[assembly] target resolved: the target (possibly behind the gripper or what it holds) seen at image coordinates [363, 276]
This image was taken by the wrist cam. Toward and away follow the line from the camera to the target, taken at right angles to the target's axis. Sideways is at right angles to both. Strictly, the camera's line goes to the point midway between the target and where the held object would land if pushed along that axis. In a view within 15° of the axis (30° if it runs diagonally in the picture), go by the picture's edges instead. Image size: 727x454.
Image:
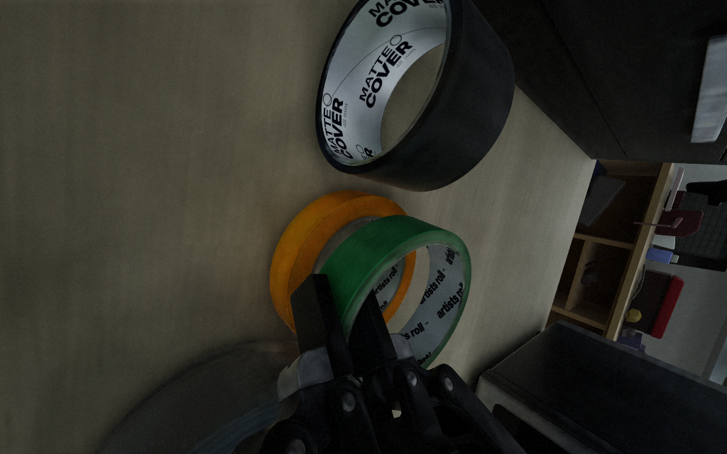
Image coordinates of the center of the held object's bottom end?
x=381, y=293

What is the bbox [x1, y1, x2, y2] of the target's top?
[285, 195, 416, 353]

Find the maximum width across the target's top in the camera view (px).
167

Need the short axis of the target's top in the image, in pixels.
116

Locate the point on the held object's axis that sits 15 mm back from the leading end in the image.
x=399, y=308

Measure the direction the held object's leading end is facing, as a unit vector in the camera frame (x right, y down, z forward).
[-0.58, -0.31, 0.75]

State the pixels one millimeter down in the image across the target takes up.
1.5

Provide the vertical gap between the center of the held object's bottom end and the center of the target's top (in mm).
29

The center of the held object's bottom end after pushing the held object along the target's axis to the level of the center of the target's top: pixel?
x=349, y=274

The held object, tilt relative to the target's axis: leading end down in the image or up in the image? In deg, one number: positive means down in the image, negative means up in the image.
-5

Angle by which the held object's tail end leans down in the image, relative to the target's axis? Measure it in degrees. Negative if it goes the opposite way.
5

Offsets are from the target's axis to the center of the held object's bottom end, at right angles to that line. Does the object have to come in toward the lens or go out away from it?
out
